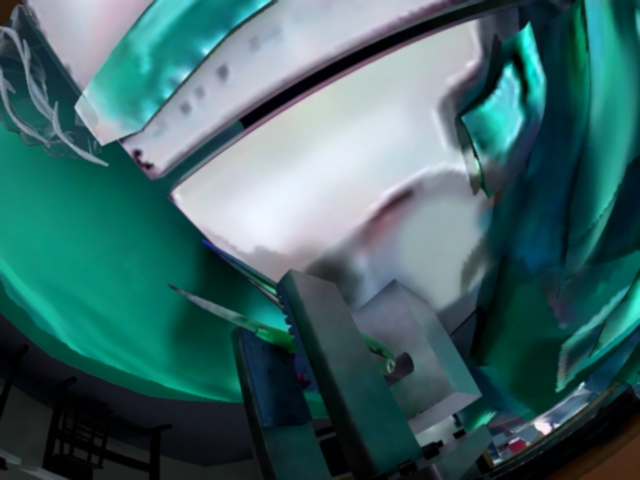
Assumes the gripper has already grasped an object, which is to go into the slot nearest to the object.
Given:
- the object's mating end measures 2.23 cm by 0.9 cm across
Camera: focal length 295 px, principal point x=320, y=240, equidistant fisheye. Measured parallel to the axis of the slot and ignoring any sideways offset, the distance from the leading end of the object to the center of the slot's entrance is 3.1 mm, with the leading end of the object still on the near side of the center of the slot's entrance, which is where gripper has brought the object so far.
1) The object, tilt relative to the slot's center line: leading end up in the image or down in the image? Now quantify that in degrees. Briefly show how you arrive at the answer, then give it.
Leading end at x=389, y=366
50 mm back along its center line: x=321, y=336
If it were straight, that would be at x=321, y=345
The difference has a component of 8.1 px up in the image
At about 2.32 px/mm, that's 8.1 / 2.32 = 3.5 mm
Its rear end leans asin(3.5 / 50) = 4° that way, so its leading end points down in the image
Answer: 4 degrees down
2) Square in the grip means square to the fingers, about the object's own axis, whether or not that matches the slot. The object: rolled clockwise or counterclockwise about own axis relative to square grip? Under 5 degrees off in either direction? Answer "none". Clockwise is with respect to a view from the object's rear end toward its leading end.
none
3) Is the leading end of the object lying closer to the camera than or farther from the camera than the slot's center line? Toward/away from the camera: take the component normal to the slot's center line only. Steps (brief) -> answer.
Leading end at x=389, y=366, slot at x=393, y=372
Gap along the axis ≈ 3.1 mm
Pushed straight in, it lands at x=392, y=367
Its miss has a component of 2.2 px farther from the camera
Scale that way ≈ 1.49 px/mm
Offset = 2.2 / 1.49 = 1.5 mm
Answer: farther
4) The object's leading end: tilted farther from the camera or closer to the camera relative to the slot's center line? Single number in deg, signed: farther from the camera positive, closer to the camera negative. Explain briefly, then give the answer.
If it were straight, the object would be seen about 36° from end-on
It's seen about 39° from end-on
Its rear end leans 39 - 36 = 3° farther from the camera, so its leading end points closer to the camera
Answer: -3
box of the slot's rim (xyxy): [374, 352, 413, 391]
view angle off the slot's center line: 35 degrees
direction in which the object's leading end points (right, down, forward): [0.72, 0.52, 0.46]
